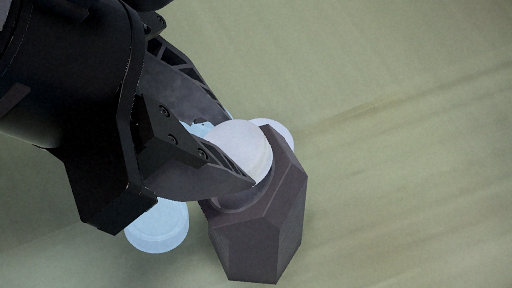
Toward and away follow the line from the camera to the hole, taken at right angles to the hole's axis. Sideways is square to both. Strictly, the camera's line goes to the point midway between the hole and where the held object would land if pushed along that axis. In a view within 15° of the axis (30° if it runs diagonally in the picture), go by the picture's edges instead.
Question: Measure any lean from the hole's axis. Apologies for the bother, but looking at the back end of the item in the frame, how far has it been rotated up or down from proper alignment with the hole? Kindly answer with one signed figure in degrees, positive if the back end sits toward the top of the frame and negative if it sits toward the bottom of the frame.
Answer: +13.2°
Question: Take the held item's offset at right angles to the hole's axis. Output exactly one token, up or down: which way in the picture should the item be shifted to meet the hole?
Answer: down
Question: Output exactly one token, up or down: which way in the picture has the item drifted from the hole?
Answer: up
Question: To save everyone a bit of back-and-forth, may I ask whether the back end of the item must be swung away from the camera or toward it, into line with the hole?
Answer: Away
